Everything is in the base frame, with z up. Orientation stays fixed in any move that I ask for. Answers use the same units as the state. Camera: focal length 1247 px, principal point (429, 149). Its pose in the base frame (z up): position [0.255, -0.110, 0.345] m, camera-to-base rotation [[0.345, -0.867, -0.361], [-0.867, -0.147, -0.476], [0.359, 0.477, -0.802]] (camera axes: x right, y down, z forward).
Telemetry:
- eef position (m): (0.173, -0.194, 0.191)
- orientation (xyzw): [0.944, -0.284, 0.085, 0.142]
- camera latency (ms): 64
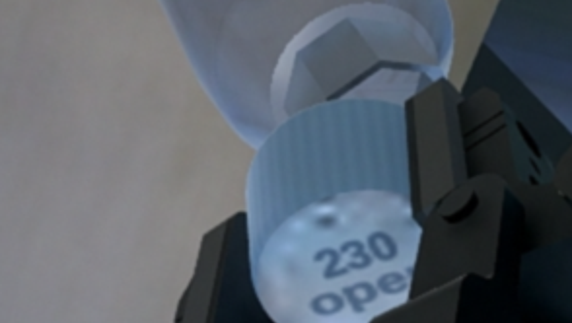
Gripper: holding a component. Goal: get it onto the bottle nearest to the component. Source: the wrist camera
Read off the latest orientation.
[0.944, -0.284, 0.085, 0.142]
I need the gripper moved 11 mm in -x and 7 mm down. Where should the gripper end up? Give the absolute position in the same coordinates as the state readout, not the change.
(0.162, -0.194, 0.184)
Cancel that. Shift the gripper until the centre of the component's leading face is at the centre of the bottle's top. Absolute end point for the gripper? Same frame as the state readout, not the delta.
(0.176, -0.206, 0.175)
